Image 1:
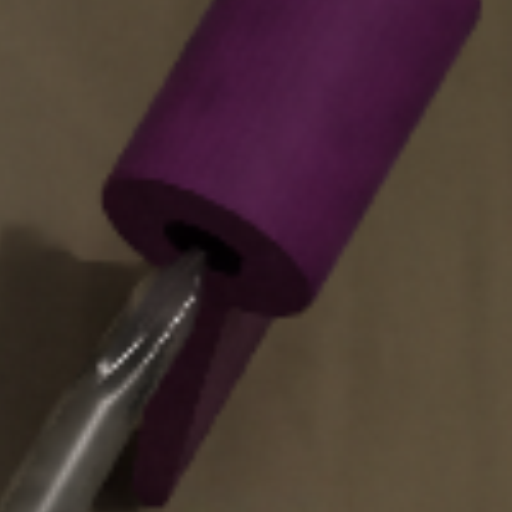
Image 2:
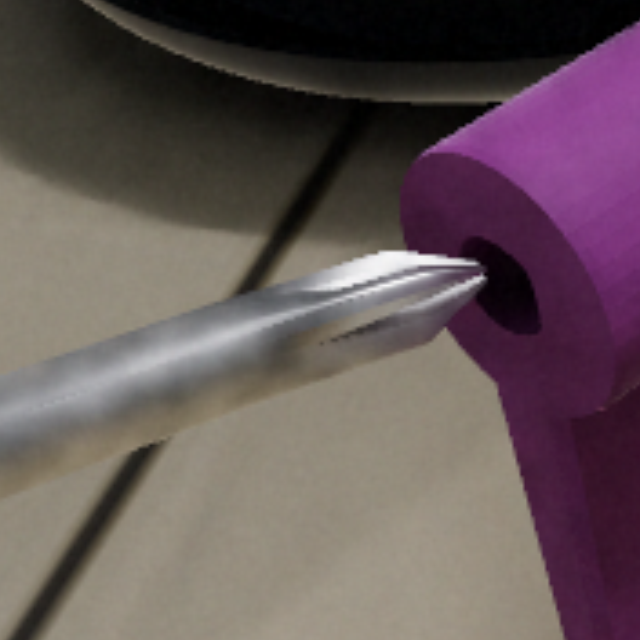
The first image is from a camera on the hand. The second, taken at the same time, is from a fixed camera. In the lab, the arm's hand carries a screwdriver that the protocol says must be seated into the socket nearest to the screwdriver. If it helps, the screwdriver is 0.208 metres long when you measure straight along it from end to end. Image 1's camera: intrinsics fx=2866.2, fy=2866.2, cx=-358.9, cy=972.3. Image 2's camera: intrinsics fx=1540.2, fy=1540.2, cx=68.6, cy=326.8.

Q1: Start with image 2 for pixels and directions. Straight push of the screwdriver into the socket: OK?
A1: No. Swing the screwdriver's rear end 10 degrees down in the image and 11 degrees away from the camera, pivoting on its leading end. Move the screwdriver 1 mm down in the image and 1 mm away from the camera. Then slide it straight in.
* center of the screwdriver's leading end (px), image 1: (198, 253)
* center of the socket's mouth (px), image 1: (205, 248)
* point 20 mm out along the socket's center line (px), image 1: (65, 486)
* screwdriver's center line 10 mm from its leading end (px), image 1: (137, 358)
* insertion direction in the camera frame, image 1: [0.51, -0.86, 0.06]
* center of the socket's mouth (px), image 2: (500, 286)
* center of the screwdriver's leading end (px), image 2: (478, 272)
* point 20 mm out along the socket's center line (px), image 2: (209, 474)
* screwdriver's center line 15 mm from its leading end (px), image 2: (252, 352)
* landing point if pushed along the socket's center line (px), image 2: (494, 262)
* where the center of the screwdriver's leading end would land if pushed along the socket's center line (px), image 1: (206, 239)
